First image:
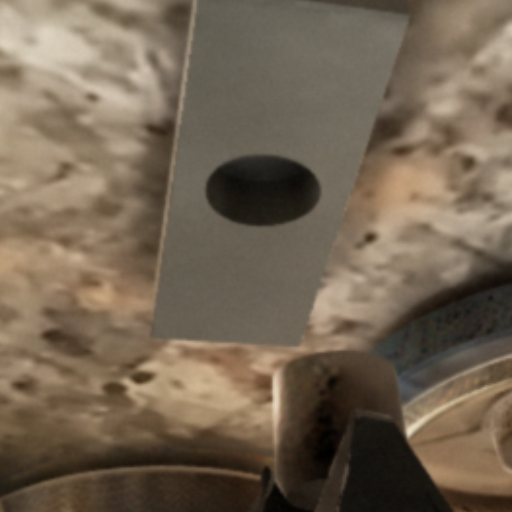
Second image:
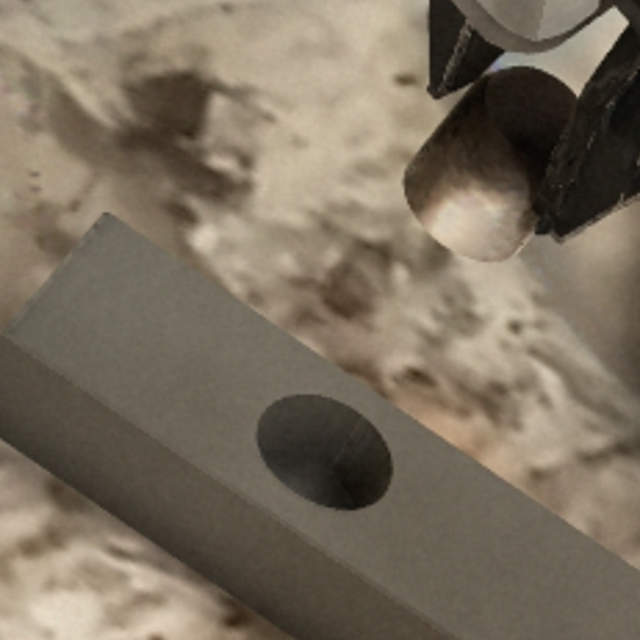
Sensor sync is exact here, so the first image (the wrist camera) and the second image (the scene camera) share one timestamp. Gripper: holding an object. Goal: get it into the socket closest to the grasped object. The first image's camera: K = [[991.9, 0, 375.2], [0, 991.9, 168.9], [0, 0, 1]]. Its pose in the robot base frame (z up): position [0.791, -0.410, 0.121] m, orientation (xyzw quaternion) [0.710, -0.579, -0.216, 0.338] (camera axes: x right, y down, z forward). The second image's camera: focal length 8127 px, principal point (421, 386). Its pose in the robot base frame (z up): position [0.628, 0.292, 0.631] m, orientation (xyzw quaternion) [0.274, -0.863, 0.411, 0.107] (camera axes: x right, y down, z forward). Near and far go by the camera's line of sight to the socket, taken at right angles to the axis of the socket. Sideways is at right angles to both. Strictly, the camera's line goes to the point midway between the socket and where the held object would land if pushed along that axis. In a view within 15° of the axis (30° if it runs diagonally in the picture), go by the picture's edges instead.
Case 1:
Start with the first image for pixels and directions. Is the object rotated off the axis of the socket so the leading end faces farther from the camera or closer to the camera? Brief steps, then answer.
Leading end at (335, 377)
10 mm back along its center line: (339, 447)
If it were straight, that would be at (339, 444)
The difference has a component of 3.9 px farther from the camera
At about 3.63 px/mm, that's 3.9 / 3.63 = 1.1 mm
Its tail end leans asin(1.1 / 10) = 6° that way, so its leading end points closer to the camera
=> Closer

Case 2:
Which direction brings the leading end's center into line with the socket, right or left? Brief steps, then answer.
Leading end at (335, 377), socket at (263, 191)
Gap along the axis ≈ 34.9 mm
Pushed straight in, it lands at (322, 189)
Its miss has a component of 58.9 px right
Scale that way ≈ 6.21 px/mm
Offset = 58.9 / 6.21 = 9.5 mm
=> Left
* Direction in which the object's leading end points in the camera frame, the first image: [-0.09, -0.80, 0.60]
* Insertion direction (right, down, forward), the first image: [-0.09, -0.73, 0.68]
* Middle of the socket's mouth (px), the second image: (325, 451)
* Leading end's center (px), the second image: (465, 204)
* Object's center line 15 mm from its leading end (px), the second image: (532, 124)
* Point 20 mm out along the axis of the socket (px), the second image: (395, 339)
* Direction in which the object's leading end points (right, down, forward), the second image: [-0.50, 0.60, 0.62]
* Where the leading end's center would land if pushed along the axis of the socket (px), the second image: (342, 401)
